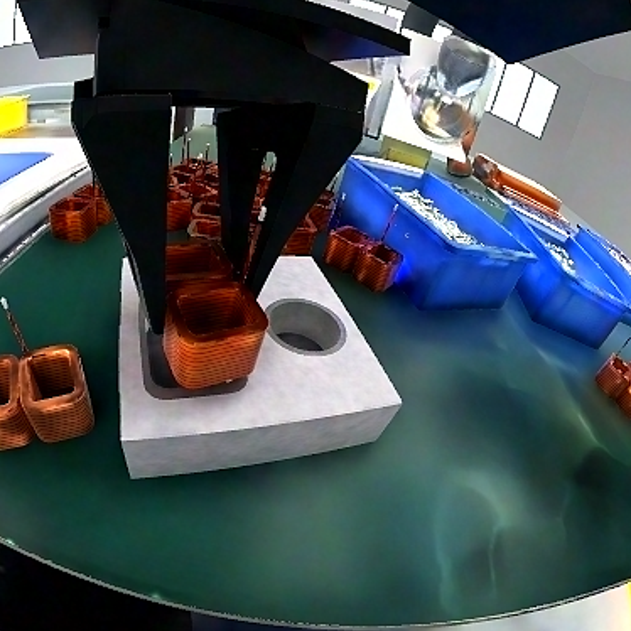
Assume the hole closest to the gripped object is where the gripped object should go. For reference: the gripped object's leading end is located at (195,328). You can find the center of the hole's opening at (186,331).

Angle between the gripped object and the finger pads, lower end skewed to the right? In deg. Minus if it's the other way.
0
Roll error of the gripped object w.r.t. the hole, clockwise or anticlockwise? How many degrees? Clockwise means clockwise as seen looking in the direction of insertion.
Anticlockwise, 11°
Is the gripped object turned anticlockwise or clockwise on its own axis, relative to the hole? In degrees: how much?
Anticlockwise, 11°
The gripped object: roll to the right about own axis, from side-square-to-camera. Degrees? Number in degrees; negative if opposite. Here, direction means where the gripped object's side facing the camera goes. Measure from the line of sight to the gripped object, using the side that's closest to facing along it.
23
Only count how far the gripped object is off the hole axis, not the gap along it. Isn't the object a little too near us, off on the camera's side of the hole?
Yes
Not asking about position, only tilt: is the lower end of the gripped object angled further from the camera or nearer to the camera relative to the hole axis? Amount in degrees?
Further, 3°
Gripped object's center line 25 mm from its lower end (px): (202,275)
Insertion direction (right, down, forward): [-0.17, 0.73, 0.66]
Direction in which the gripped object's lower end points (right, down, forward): [-0.20, 0.69, 0.70]
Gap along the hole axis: 4 mm
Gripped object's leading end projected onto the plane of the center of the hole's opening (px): (195,336)
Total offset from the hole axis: 5 mm
